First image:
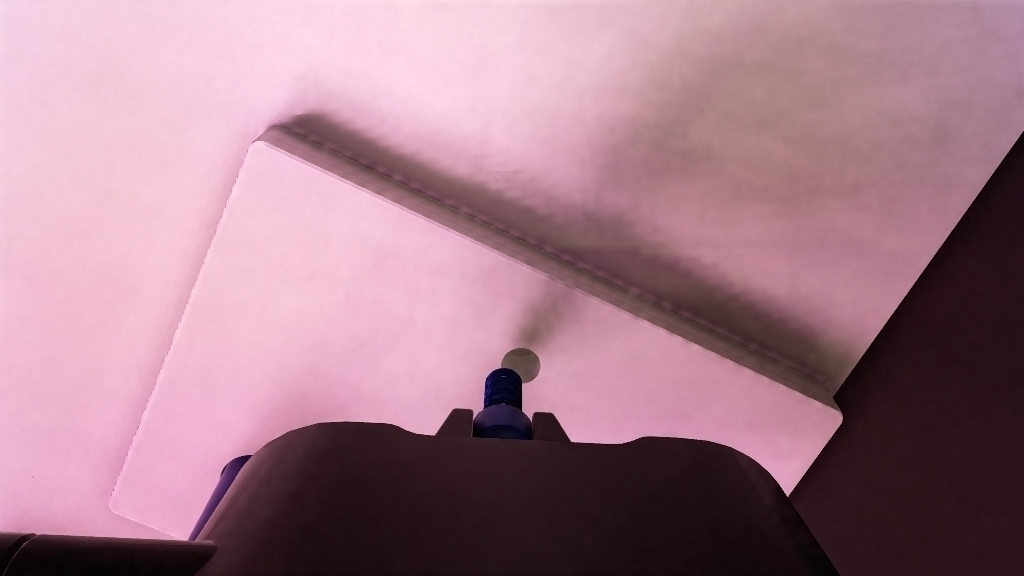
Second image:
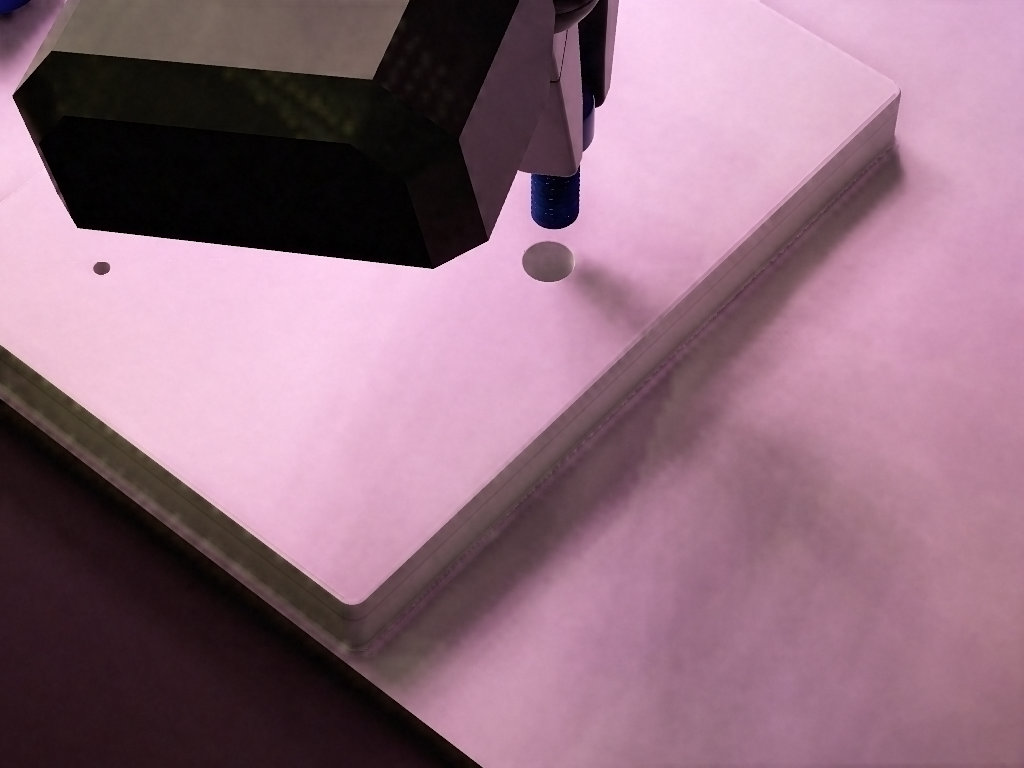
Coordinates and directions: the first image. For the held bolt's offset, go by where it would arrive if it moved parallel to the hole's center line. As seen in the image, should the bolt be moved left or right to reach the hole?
Right
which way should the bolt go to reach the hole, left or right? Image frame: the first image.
right
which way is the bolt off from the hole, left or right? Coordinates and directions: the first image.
left
